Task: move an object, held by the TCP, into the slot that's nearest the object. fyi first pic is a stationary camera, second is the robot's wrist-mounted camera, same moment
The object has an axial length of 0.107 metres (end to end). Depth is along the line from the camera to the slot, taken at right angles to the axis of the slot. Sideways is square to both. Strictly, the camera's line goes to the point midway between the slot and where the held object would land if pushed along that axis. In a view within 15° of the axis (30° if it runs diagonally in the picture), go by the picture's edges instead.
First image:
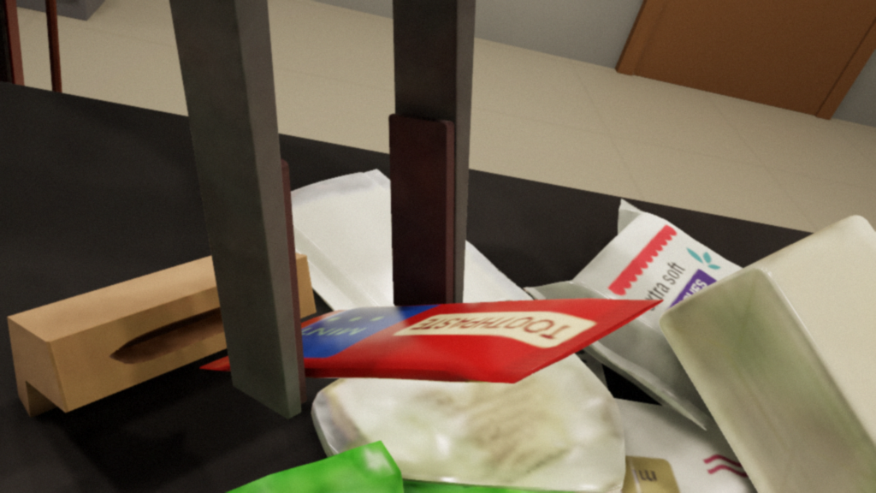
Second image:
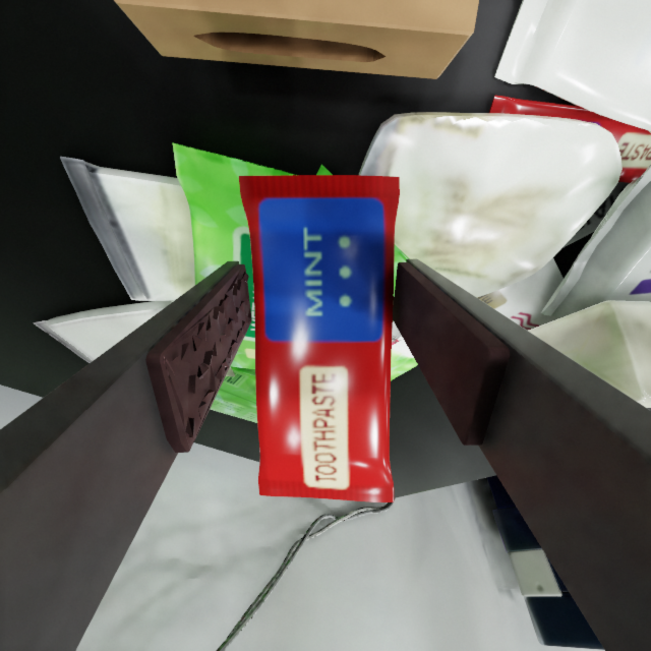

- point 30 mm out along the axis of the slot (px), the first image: (245, 350)

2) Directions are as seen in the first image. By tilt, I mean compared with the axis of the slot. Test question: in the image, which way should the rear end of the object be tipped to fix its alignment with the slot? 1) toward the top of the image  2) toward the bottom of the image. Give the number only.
2

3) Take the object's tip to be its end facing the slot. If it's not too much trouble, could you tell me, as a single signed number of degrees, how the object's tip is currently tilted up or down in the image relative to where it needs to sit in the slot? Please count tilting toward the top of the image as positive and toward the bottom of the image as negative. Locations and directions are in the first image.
-11.4°
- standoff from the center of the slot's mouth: 30.6 mm
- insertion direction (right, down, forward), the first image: [-0.71, -0.11, 0.70]
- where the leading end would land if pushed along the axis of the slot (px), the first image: (221, 317)
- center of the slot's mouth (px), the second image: (292, 47)
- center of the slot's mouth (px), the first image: (194, 329)
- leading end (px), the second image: (320, 175)

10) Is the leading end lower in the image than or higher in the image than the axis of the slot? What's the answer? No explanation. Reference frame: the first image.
higher

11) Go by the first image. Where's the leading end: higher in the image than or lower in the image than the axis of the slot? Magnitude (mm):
6.2 mm higher
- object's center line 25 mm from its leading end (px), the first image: (329, 336)
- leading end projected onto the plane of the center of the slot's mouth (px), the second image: (325, 48)
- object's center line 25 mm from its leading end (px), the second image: (322, 260)
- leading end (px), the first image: (274, 337)
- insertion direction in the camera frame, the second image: [0.06, -0.95, -0.29]
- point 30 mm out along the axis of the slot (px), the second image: (289, 171)

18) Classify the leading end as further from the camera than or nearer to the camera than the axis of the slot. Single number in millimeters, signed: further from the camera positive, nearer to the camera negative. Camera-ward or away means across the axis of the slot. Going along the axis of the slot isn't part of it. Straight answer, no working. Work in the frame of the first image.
6.7

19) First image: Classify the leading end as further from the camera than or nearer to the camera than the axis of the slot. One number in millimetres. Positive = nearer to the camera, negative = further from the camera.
-6.7
